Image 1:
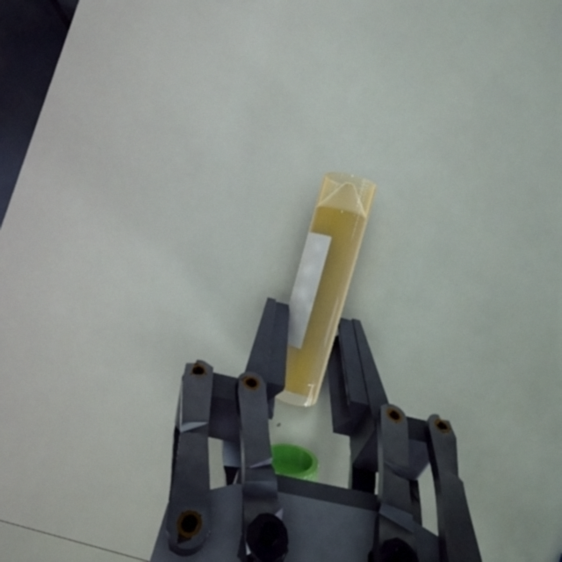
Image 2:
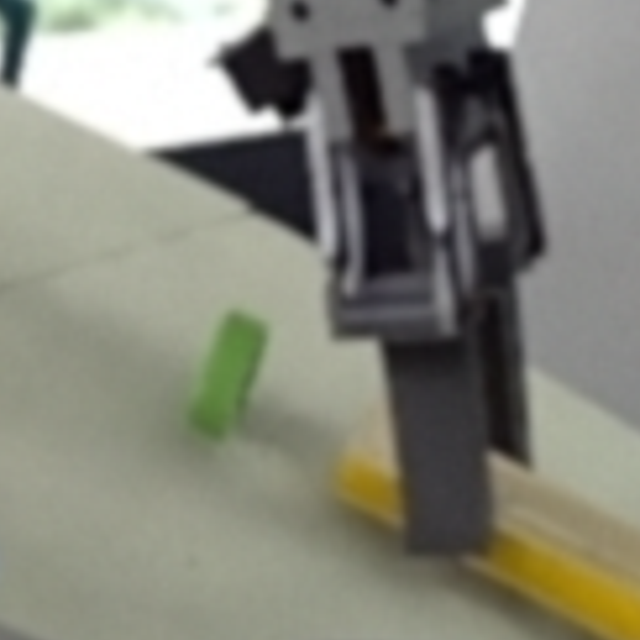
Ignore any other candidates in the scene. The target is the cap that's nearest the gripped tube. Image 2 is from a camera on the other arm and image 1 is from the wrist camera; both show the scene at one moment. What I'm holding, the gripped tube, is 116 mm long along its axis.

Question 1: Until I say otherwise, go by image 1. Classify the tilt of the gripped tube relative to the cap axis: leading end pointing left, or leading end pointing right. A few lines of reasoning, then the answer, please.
Leading end at [291, 393]
50 mm back along its center line: [316, 304]
If it were straight, that would be at [297, 301]
The difference has a component of 18.9 px right
At about 1.9 px/mm, that's 18.9 / 1.9 = 9.9 mm
Its rear end leans asin(9.9 / 50) = 11° that way, so its leading end points left
Answer: left

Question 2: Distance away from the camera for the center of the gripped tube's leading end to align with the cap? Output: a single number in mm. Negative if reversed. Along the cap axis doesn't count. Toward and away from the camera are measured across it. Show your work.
Image 1: leading end at [291, 393], cap at [286, 459]
Image 2: leading end at [358, 446], cap at [247, 384]
Let g be the gap along the axis, d the offset away from image 1's camera, and s the offset to the right in image 1
s ≈ 0.5 mm
In image 1 it looks 31.4 mm out along the axis: 0.88 g + 0.48 d = 31.4
In image 2 it looks 1.9 mm across the axis (down is positive): 0.97 d + 0.25 s = 1.9
Solving: g = 34.7 mm, d = 1.8 mm
Answer: -1.8

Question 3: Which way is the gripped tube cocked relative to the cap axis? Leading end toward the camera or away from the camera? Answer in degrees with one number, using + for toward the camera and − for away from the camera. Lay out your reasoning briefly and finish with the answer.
If it were straight, the gripped tube would be seen about 71° from end-on
It's seen about 68° from end-on
Its rear end leans 71 - 68 = 3° toward the camera, so its leading end points away from the camera
Answer: -3

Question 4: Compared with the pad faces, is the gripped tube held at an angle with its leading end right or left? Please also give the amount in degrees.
0°

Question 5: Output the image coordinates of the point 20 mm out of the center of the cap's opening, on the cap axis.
[288, 422]

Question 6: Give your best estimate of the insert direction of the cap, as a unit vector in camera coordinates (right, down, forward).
[-0.06, 1.00, 0.03]

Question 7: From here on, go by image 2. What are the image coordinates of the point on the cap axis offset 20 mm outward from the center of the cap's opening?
[313, 415]

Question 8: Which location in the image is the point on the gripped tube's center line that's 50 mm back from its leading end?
[521, 527]

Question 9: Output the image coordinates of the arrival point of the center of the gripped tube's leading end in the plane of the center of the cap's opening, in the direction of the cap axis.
[244, 391]

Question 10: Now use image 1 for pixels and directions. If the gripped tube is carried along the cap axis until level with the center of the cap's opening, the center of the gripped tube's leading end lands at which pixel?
[287, 457]
